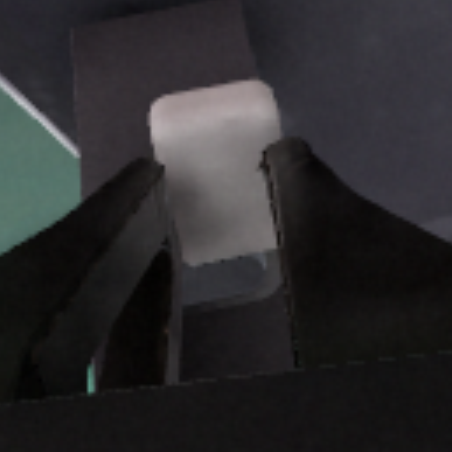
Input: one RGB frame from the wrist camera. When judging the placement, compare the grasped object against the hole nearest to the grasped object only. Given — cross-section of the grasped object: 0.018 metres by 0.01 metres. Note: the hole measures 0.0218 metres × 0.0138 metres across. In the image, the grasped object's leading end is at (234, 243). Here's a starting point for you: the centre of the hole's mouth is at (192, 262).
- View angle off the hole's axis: 33°
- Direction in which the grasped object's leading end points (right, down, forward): [0.11, 0.90, 0.43]
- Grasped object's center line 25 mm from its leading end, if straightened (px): (213, 141)
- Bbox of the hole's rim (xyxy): [120, 215, 266, 313]
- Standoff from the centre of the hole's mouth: 2.3 mm
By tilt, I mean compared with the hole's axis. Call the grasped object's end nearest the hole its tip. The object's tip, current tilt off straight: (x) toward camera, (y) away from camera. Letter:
x
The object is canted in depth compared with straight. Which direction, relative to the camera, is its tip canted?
Toward the camera
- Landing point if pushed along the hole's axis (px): (236, 252)
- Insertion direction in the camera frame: [0.08, 0.72, 0.69]
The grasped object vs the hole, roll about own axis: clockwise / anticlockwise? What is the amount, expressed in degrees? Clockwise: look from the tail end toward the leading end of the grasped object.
Anticlockwise, 1°
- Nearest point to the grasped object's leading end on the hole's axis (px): (190, 254)
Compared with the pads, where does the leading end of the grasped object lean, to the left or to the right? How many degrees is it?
0°
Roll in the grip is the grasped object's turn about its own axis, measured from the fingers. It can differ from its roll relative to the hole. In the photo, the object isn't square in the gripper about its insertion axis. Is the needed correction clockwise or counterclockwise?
Clockwise
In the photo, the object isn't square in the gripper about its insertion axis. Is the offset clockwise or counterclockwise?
Counterclockwise
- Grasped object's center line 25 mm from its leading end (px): (211, 102)
